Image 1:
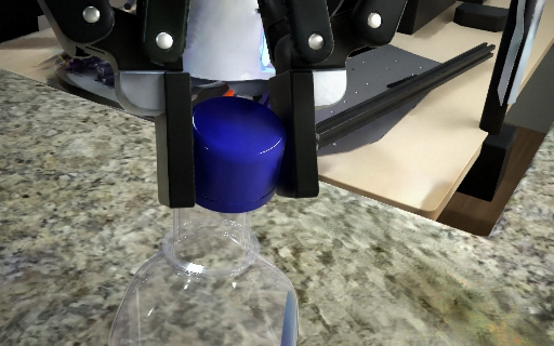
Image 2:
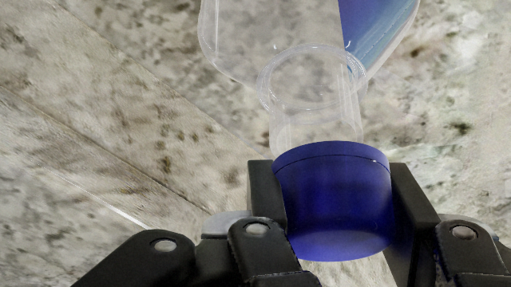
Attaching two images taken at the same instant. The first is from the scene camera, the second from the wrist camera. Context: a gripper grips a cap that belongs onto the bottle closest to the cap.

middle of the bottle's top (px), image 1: (213, 191)
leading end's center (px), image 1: (227, 178)
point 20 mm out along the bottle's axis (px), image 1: (216, 134)
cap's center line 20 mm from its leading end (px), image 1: (234, 127)
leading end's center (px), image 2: (329, 167)
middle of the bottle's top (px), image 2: (316, 142)
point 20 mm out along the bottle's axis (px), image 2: (321, 203)
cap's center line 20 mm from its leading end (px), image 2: (334, 239)
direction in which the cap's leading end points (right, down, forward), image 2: [-0.01, -0.88, 0.47]
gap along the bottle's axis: 6.1 mm
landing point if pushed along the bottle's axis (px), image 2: (327, 150)
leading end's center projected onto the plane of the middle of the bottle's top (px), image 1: (226, 195)

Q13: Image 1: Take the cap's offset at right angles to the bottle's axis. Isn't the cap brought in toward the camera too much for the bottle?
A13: Yes

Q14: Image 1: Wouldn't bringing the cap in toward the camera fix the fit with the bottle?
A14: No

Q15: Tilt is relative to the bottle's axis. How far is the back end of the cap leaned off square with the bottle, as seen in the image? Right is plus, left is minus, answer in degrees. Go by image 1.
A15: 4°

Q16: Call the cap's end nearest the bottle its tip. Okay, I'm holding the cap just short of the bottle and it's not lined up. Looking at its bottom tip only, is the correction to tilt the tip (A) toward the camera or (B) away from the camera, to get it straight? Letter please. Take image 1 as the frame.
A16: A

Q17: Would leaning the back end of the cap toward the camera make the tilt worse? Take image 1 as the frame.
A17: Yes

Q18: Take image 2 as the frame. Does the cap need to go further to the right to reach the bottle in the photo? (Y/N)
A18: N

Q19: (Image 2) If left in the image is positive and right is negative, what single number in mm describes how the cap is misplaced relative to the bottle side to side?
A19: -2.8 mm
